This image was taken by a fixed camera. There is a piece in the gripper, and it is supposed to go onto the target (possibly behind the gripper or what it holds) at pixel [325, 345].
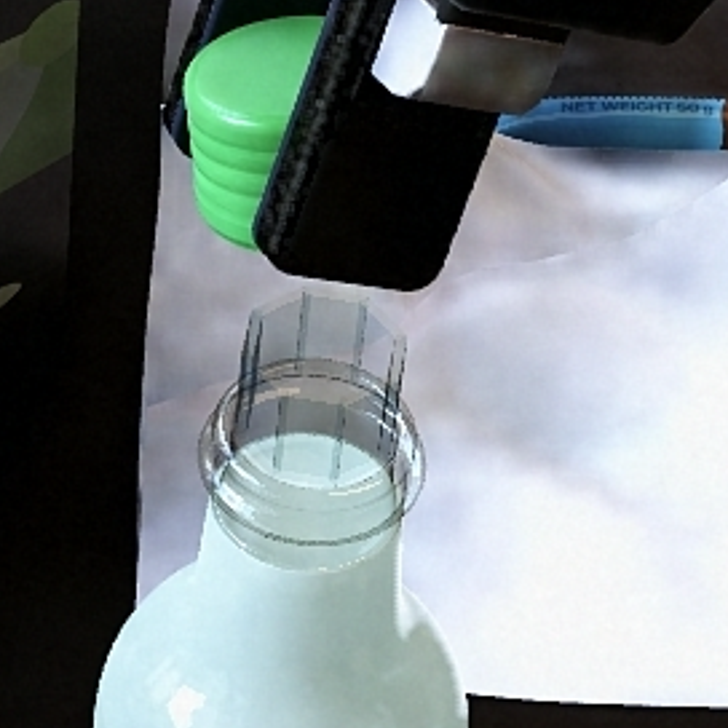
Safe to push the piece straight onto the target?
Not yet. Swing the piece's back end 10.3 degrees right and 10.7 degrees towards the camera, pivoting on its bottom. Move the piece 4 mm right and 3 mm away from the camera. Then push it straight on.
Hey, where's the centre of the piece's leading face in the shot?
(307, 198)
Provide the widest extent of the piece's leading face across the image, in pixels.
222
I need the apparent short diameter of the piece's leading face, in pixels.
116
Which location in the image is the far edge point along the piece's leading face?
(318, 141)
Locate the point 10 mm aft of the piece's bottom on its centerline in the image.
(300, 124)
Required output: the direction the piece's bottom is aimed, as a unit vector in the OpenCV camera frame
[0.05, 0.81, 0.59]
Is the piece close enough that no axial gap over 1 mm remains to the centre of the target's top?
No
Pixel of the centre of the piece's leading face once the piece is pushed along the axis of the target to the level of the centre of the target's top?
(290, 362)
